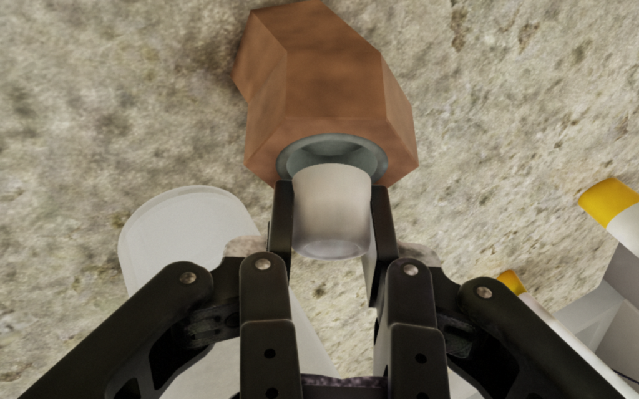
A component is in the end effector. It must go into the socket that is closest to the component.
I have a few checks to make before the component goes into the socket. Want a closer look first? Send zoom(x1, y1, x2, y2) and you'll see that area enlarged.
zoom(230, 70, 430, 270)
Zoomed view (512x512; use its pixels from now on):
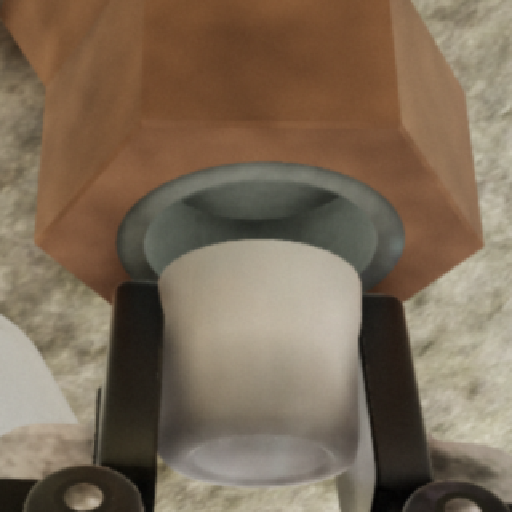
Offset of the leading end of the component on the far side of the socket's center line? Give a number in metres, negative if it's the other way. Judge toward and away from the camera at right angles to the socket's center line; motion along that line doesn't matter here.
0.0049
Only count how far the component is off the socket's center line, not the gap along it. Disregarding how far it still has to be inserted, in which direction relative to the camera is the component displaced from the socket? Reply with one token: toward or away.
away
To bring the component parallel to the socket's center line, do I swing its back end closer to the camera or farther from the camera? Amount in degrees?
closer, 5°
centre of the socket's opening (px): (260, 248)
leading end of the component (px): (259, 286)
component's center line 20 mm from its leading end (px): (259, 430)
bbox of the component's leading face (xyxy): [157, 238, 360, 327]
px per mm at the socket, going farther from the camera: 4.2
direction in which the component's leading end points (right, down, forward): [0.00, -0.91, 0.41]
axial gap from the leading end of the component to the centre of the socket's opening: 0.0028 m
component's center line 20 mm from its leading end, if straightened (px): (262, 425)
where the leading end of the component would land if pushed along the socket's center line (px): (258, 268)
